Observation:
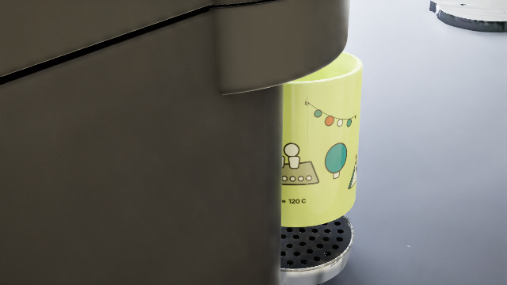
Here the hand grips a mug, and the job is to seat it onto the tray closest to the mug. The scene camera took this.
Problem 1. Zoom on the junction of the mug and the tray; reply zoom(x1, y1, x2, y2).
zoom(110, 5, 390, 285)
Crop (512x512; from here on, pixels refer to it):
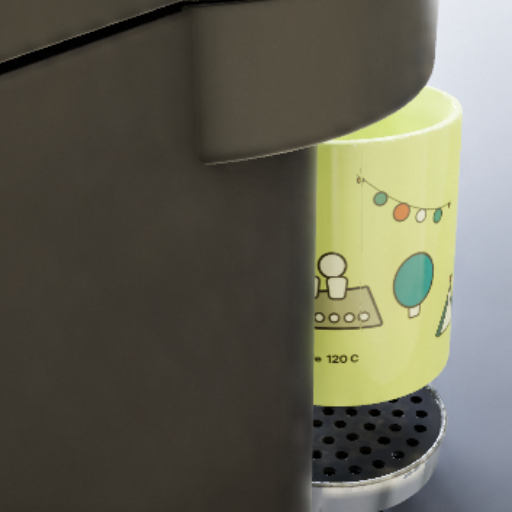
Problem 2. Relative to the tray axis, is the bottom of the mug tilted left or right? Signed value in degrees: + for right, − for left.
2
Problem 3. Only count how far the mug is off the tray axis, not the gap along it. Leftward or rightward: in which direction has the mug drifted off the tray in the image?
Rightward
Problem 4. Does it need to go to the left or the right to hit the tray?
left
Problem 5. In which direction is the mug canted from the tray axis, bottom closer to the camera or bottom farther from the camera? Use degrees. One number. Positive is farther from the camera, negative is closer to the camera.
-5
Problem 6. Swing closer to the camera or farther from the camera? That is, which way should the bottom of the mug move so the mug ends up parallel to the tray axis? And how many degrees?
5° farther
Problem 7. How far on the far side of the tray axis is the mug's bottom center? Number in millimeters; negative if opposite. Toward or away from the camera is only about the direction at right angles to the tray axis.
9.4
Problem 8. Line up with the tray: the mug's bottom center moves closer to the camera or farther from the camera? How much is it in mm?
9.4 mm closer
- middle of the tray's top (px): [323, 414]
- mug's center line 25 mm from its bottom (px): [337, 290]
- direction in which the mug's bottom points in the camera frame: [0.03, 0.92, 0.40]
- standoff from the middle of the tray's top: 23.4 mm
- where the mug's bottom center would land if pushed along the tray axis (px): [336, 399]
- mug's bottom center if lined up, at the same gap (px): [325, 363]
